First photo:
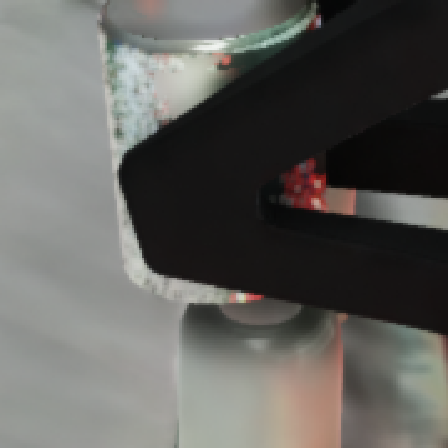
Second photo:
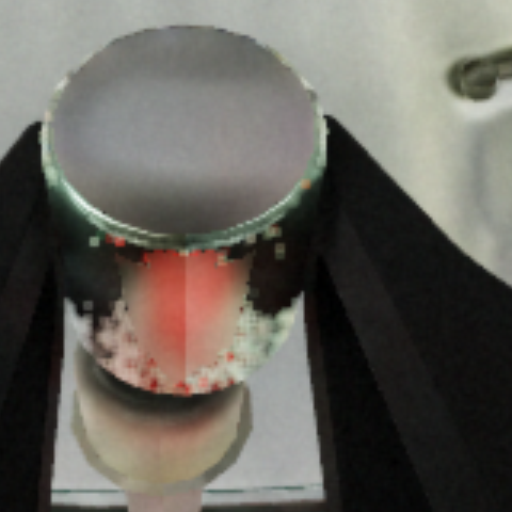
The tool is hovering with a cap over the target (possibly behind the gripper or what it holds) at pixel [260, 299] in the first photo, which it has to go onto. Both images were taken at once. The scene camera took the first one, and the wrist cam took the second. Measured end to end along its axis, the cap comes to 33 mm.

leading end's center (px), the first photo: (225, 251)
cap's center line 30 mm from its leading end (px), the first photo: (208, 20)
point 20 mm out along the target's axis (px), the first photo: (264, 151)
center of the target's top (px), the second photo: (160, 345)
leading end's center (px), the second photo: (183, 292)
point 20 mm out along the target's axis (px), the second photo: (159, 276)
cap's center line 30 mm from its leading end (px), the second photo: (183, 137)
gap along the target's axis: 5 mm
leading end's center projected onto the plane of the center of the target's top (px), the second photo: (182, 309)
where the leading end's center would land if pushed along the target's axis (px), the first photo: (224, 288)
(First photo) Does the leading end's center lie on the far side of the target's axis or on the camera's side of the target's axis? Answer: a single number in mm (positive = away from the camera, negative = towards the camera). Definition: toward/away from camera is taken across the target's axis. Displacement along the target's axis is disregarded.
3
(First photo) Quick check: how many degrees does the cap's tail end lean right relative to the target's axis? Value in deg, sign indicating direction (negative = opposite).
-4.4
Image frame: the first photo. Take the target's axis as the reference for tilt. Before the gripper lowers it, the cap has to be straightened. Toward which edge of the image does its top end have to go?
Right
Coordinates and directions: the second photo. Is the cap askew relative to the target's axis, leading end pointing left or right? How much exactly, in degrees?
right, 0.6 deg
